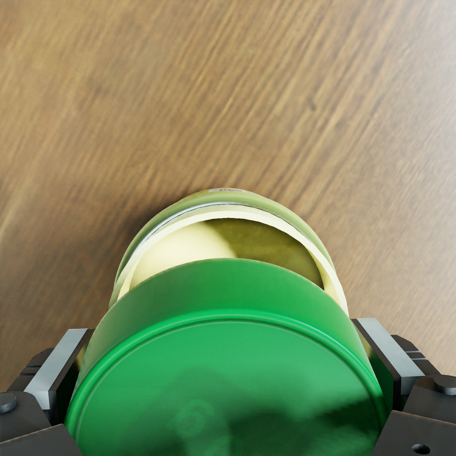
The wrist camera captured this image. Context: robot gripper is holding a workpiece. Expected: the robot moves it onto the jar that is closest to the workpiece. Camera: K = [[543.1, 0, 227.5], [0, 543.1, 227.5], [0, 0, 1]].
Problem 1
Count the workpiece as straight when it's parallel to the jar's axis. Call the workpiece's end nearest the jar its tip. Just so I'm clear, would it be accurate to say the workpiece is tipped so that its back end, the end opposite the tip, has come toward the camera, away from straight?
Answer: No
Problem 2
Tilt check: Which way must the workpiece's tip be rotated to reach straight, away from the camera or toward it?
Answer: The tip must be rotated 12° away from the camera.
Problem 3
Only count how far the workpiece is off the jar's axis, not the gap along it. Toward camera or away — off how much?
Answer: 11.7 mm away from the camera.
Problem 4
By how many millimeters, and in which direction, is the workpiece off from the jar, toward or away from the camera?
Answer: 11.7 mm away from the camera
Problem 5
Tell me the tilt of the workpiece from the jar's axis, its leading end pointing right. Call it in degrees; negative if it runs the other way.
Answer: 0
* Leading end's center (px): [225, 389]
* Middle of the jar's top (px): [228, 331]
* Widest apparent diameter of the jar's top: 245 px
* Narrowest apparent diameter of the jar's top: 232 px
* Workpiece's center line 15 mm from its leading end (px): [227, 431]
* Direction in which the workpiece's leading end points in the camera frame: [-0.03, -0.33, 0.94]
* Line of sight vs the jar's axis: 18°
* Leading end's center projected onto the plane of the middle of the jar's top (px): [224, 376]
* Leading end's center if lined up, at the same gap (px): [228, 342]
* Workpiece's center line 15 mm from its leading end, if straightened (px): [226, 418]
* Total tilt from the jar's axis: 12°
